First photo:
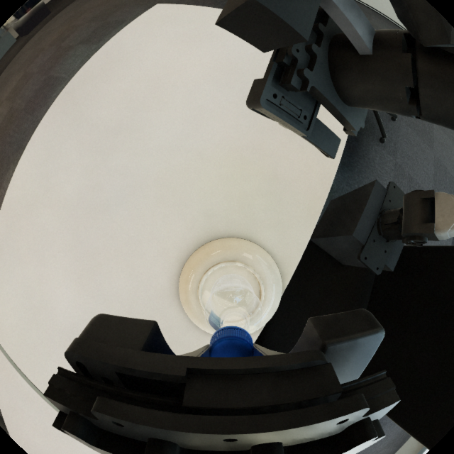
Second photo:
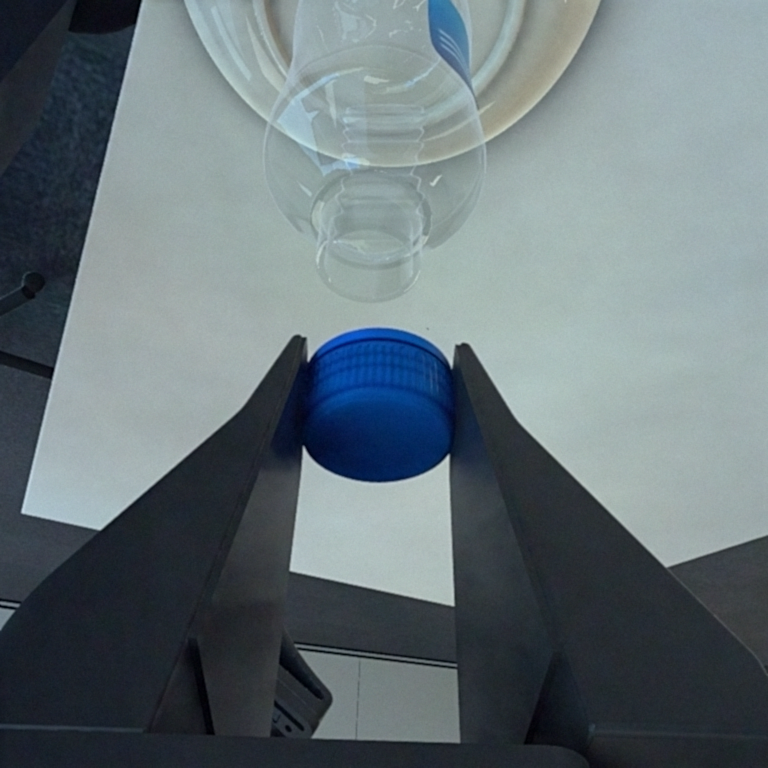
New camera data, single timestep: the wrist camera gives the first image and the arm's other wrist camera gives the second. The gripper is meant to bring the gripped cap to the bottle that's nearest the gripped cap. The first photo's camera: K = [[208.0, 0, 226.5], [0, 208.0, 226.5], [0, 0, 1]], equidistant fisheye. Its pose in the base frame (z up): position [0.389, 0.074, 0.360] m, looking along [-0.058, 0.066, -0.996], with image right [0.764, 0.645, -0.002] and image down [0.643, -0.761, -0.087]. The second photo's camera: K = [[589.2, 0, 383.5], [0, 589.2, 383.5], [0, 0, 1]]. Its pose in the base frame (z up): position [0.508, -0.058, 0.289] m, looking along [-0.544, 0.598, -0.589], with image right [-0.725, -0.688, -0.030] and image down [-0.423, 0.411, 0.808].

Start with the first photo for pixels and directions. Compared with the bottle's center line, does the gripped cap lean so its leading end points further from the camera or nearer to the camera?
nearer

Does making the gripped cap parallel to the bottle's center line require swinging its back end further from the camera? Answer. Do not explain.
no

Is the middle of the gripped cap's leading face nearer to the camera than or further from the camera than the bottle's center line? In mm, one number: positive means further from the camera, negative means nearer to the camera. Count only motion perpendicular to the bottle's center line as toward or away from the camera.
-1.1

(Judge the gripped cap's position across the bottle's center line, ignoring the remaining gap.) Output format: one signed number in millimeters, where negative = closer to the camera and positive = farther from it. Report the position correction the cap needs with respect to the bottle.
1.1

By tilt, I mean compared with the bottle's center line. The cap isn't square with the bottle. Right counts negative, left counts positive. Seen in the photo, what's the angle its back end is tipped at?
2°
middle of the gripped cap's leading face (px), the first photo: [231, 343]
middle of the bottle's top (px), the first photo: [235, 327]
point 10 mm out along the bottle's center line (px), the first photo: [235, 331]
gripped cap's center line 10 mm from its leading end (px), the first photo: [231, 350]
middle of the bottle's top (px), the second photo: [368, 266]
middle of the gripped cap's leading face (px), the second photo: [378, 381]
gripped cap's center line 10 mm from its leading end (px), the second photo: [378, 417]
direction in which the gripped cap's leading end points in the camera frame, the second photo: [0.00, -0.74, 0.67]
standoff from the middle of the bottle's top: 34.7 mm
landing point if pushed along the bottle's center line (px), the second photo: [383, 270]
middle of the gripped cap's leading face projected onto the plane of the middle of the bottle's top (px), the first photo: [230, 326]

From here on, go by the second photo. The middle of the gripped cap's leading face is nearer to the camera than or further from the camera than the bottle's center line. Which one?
further

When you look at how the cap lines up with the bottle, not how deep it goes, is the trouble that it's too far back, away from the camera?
Yes

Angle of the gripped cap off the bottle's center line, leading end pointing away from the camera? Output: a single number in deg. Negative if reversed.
6

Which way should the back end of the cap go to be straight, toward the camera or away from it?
Away from the camera, by 6°.
